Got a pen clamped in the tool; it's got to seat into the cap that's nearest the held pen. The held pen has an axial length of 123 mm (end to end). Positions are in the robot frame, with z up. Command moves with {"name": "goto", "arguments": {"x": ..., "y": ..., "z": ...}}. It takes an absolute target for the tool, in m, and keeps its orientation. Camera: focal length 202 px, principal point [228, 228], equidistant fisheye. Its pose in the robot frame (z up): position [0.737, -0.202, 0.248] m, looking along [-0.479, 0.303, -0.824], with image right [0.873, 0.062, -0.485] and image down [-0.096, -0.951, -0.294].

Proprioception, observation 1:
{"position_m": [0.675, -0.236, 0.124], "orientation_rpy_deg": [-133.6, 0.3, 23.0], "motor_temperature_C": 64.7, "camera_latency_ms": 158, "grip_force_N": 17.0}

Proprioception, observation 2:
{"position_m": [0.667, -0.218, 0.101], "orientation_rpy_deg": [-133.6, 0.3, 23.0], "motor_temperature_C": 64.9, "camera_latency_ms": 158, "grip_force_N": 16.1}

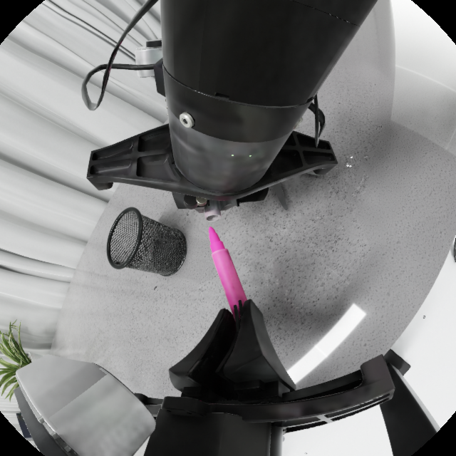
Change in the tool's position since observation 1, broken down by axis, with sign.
[-0.008, 0.018, -0.023]
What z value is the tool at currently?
0.101 m
